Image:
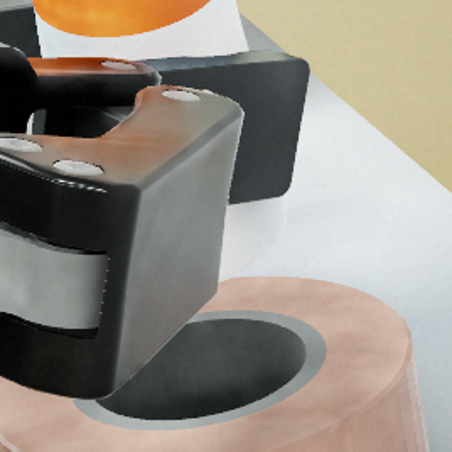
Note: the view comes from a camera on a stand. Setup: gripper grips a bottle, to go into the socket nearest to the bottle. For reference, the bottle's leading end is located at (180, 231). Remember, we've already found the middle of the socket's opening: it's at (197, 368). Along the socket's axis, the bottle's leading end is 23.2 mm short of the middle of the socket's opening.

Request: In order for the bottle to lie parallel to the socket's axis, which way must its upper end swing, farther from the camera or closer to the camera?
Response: Farther
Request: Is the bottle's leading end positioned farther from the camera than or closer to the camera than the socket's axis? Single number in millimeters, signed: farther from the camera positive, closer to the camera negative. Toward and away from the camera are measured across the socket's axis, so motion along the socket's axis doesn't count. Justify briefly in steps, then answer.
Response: Lower end at (180, 231), socket at (197, 368)
Gap along the axis ≈ 23.2 mm
Pushed straight in, it lands at (205, 362)
Its miss has a component of 3.7 px farther from the camera
Scale that way ≈ 2.68 px/mm
Offset = 3.7 / 2.68 = 1.4 mm
Answer: 1.4
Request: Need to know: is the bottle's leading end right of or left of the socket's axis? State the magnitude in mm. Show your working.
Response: Lower end at (180, 231), socket at (197, 368)
Gap along the axis ≈ 23.2 mm
Pushed straight in, it lands at (205, 362)
Its miss has a component of 8.1 px right
Scale that way ≈ 6.24 px/mm
Offset = 8.1 / 6.24 = 1.3 mm
Answer: Right, 1.3 mm
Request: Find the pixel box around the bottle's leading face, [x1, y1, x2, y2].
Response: [73, 168, 287, 299]
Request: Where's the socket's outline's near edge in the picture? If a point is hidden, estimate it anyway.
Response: (206, 416)
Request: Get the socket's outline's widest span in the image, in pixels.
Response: 220 px
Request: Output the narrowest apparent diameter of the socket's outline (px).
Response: 94 px
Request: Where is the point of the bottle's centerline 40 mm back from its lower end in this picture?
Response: (136, 17)
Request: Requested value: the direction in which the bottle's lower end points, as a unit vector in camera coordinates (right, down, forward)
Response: [0.16, 0.78, 0.60]
